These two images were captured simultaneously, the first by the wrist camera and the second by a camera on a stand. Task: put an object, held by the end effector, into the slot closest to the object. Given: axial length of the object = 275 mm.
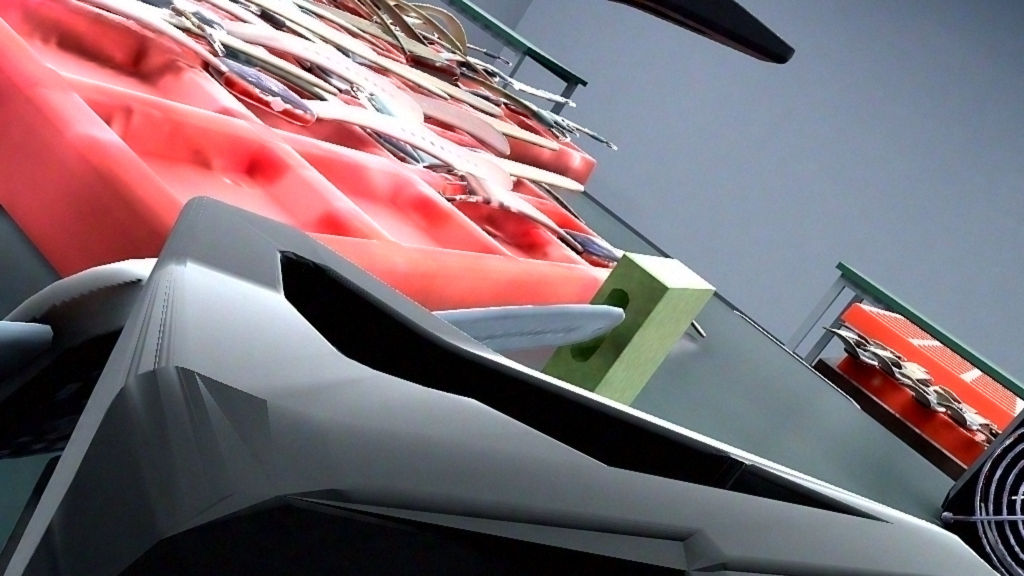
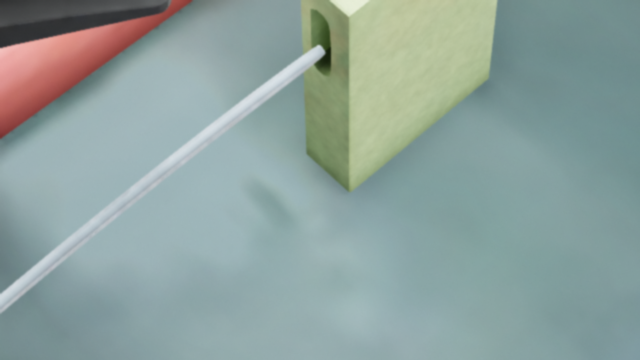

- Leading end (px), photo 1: (608, 326)
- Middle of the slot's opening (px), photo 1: (600, 326)
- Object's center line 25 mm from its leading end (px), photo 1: (573, 327)
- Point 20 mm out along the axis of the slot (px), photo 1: (572, 328)
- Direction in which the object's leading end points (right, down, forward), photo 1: [0.45, 0.02, 0.89]
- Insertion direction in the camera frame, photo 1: [0.45, 0.01, 0.89]
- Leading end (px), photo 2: (321, 50)
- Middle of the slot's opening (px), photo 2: (321, 44)
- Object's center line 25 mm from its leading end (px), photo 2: (241, 112)
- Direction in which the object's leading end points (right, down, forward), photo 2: [0.73, -0.59, 0.35]
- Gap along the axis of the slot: 2 mm
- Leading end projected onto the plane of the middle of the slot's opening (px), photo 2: (328, 45)
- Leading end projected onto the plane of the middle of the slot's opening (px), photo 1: (611, 325)
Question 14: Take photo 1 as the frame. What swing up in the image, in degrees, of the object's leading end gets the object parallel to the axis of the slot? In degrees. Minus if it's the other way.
1
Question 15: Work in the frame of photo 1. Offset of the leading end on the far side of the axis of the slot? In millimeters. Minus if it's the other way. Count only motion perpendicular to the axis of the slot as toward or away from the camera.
-3
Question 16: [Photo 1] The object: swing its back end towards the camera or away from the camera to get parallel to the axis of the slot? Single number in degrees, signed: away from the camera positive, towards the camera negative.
0
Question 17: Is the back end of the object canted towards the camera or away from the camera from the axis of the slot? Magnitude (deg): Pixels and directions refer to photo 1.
0°
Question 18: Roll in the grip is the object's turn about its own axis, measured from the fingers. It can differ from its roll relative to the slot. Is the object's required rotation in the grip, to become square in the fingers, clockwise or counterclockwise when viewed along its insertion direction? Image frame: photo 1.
Counterclockwise
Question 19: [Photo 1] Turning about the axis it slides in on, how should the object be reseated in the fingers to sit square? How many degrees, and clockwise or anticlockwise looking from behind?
25 degrees anticlockwise
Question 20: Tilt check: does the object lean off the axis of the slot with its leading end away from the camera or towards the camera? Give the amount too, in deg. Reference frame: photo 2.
1° away
